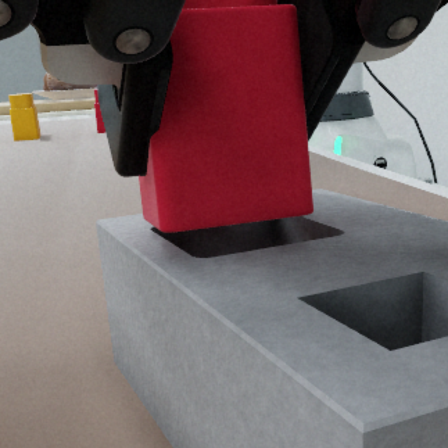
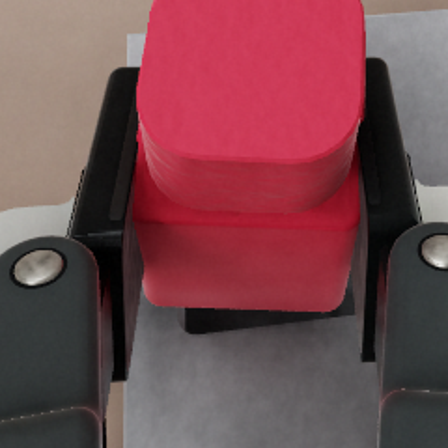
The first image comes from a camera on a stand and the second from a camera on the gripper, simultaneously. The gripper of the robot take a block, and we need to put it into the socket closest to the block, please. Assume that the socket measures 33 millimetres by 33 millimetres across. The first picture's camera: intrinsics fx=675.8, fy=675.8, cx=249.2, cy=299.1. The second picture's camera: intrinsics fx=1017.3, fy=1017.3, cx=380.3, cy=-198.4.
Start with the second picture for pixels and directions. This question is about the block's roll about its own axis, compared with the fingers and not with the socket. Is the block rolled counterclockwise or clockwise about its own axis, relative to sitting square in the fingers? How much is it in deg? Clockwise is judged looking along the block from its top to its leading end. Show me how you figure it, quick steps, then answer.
Across its leading end, its midline runs from (156, 203) to (346, 211)
Square in the fingers, that would run from (155, 210) to (346, 204)
So it's rolled about 4° clockwise
Answer: 4° clockwise

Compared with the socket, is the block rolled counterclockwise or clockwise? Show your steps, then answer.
Across its leading end, its midline runs from (156, 203) to (346, 211)
Matched to the socket, that would run from (155, 217) to (346, 197)
So it's rolled about 8° clockwise
Answer: Clockwise

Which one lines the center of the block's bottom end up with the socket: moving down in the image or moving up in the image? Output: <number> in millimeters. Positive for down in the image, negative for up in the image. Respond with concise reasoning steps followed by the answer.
Leading end at (252, 207), socket at (276, 213)
Gap along the axis ≈ 3.4 mm
Pushed straight in, it lands at (252, 212)
Its miss has a component of 0.3 px up in the image
Scale that way ≈ 6.4 px/mm
Offset = 0.3 / 6.4 = 0.0 mm
Answer: 0.0

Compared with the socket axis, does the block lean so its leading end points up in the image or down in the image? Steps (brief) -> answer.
Leading end at (252, 207)
50 mm back along its center line: (254, 71)
If it were straight, that would be at (255, 111)
The difference has a component of 40.4 px up in the image
At about 8.03 px/mm, that's 40.4 / 8.03 = 5.0 mm
Its top leans asin(5.0 / 50) = 6° that way, so its leading end points down in the image
Answer: Down

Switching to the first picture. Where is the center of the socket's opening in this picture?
(243, 230)

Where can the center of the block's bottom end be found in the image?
(223, 216)

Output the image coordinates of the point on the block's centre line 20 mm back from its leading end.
(213, 118)

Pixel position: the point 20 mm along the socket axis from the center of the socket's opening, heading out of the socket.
(237, 134)

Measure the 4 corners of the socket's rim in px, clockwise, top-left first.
(146, 227), (277, 208), (351, 233), (197, 259)

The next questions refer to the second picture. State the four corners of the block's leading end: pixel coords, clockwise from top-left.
(170, 111), (349, 120), (343, 313), (141, 306)

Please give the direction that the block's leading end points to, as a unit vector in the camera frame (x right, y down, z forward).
[-0.10, 0.64, 0.76]

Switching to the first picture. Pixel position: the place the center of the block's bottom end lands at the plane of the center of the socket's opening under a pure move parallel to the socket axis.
(224, 232)

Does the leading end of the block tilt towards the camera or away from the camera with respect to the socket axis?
Towards
